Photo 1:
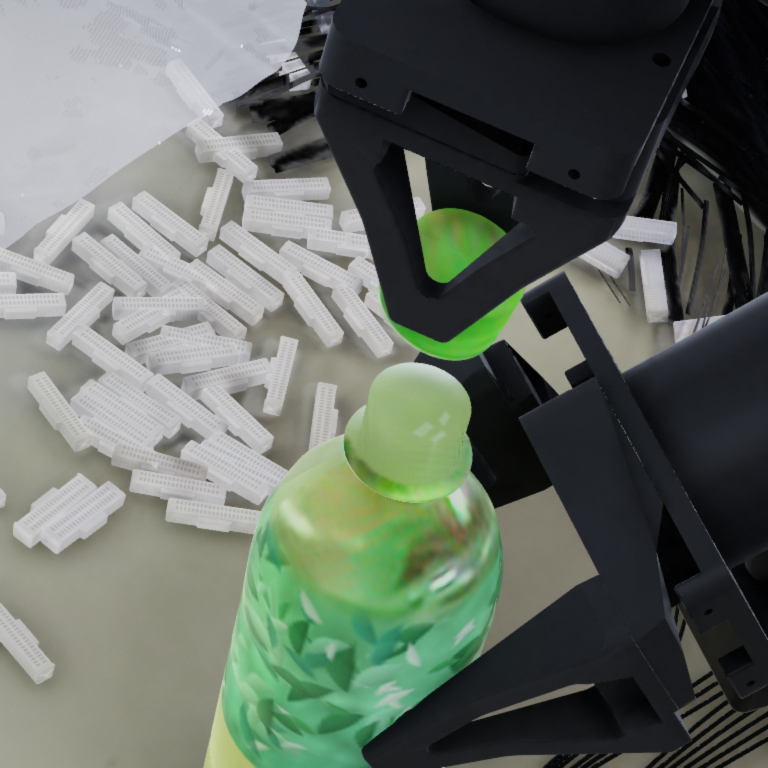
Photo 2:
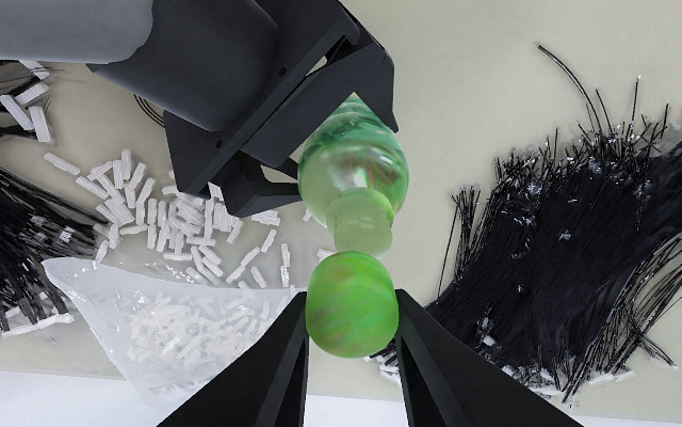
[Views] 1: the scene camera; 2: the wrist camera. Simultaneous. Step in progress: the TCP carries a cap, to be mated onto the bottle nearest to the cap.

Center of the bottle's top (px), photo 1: (420, 401)
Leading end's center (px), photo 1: (437, 307)
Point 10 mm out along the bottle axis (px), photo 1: (428, 373)
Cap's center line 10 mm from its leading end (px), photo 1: (455, 281)
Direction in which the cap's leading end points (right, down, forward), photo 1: [-0.38, 0.56, 0.73]
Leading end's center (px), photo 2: (350, 288)
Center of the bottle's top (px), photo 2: (363, 240)
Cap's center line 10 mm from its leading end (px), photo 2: (351, 304)
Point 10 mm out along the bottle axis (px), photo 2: (365, 255)
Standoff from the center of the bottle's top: 24 mm
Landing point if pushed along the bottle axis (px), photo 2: (347, 248)
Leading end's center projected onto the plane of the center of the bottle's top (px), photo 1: (417, 377)

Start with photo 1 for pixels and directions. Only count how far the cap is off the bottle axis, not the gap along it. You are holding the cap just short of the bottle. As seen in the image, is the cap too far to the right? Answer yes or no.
No

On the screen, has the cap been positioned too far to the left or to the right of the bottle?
It has been positioned too far to the left.

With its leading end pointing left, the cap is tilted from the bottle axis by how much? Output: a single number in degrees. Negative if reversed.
13

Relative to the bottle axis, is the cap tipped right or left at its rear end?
Right

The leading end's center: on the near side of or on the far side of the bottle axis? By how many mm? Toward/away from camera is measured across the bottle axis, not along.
7 mm to the far side

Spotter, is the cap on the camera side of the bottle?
No

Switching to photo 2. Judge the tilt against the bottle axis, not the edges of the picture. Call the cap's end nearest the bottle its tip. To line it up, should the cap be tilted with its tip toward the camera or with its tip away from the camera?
Tilt it 13° with its tip toward the camera.

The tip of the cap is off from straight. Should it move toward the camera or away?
toward
